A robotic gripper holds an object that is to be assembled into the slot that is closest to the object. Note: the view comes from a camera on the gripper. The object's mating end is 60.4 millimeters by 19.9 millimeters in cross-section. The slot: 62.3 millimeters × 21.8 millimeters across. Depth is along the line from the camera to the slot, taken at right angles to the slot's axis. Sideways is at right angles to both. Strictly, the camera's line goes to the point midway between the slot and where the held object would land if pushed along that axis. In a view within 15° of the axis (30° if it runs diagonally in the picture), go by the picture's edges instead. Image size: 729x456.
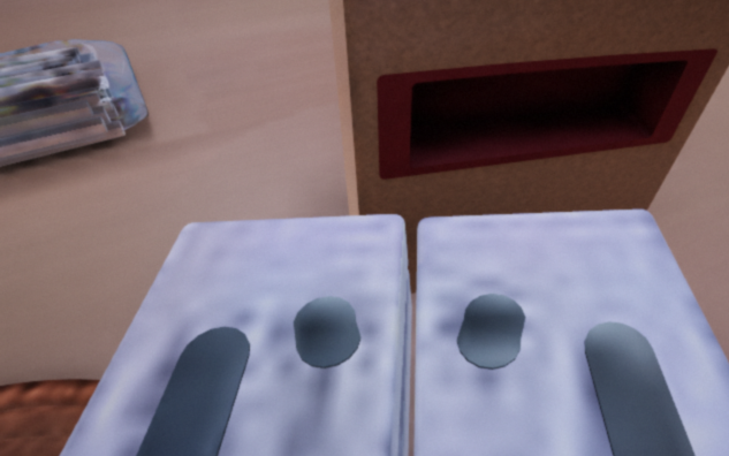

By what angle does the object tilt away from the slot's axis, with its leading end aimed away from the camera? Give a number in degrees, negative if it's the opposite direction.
12
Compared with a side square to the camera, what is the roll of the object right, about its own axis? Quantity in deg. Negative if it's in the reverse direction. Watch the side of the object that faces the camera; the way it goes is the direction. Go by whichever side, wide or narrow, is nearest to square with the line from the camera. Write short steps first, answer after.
Across its leading end, its midline runs from [212, 266] to [631, 255]
Square to the camera, that would run from [209, 260] to [629, 261]
So it's rolled about 2° left
Answer: -2
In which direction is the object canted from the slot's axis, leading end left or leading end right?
right
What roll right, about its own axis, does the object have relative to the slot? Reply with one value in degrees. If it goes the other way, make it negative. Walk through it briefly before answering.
Across its leading end, its midline runs from [212, 266] to [631, 255]
Matched to the slot, that would run from [208, 256] to [627, 265]
So it's rolled about 4° left
Answer: -4
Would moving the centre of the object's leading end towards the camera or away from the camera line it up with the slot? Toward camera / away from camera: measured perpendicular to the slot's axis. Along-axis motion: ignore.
away
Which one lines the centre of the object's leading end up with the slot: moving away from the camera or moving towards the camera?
away
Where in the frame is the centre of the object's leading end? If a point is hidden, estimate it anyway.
[423, 260]
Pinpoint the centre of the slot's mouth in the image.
[548, 113]
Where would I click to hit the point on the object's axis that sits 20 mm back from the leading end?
[422, 392]
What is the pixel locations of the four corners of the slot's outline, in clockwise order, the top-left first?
[412, 81], [690, 58], [650, 137], [409, 168]
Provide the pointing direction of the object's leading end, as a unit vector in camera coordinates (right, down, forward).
[-0.03, -0.67, 0.74]
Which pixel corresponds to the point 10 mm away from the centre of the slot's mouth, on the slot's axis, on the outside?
[568, 142]
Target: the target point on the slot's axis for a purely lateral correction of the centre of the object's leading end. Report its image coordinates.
[638, 241]
